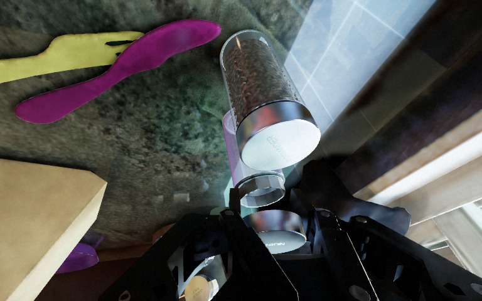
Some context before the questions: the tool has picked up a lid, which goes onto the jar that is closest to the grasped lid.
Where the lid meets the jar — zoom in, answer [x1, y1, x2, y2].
[190, 140, 310, 260]
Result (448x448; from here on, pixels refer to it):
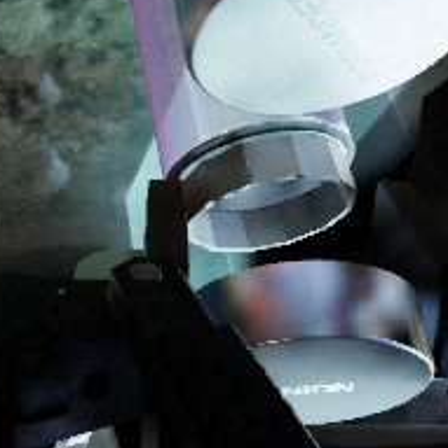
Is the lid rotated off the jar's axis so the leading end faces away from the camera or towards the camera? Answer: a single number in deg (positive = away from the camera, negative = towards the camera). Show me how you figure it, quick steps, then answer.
If it were straight, the lid would be seen about 75° from end-on
It's seen about 68° from end-on
Its rear end leans 75 - 68 = 7° towards the camera, so its leading end points away from the camera
So: 7
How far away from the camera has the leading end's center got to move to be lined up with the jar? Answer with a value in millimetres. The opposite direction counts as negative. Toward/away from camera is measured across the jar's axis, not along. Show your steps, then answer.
Leading end at (296, 315), jar at (271, 216)
Gap along the axis ≈ 25.0 mm
Pushed straight on, it lands at (263, 190)
Its miss has a component of 27.4 px towards the camera
Scale that way ≈ 1.91 px/mm
Offset = 27.4 / 1.91 = 14.3 mm
So: 14.3
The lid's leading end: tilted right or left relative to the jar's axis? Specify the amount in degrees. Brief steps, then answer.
Leading end at (296, 315)
10 mm back along its center line: (303, 372)
If it were straight, that would be at (311, 373)
The difference has a component of 7.5 px left
At about 5.81 px/mm, that's 7.5 / 5.81 = 1.3 mm
Its rear end leans asin(1.3 / 10) = 7° that way, so its leading end points right
So: right, 7 deg
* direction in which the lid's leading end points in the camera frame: [-0.03, -0.74, 0.68]
